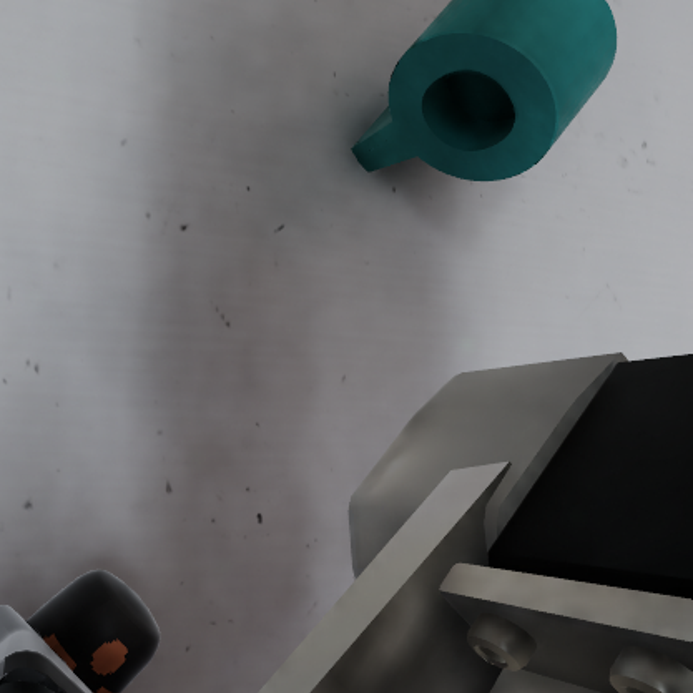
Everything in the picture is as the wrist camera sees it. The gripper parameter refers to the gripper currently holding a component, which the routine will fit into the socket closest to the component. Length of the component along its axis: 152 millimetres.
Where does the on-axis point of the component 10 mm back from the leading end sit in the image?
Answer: (101, 629)

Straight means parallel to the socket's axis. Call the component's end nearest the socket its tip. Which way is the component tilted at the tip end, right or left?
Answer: Right

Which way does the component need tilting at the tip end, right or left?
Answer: Left

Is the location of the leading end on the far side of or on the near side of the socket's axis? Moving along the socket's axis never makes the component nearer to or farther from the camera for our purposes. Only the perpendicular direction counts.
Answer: near side

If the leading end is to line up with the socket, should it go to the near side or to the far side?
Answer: far side

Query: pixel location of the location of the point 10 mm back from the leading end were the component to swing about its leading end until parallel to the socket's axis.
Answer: (105, 635)

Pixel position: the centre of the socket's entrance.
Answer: (466, 112)

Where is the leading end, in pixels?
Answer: (136, 597)

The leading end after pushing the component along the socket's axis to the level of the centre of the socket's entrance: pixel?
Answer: (539, 98)

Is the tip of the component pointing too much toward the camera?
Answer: Yes

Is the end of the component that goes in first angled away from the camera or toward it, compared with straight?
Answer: toward
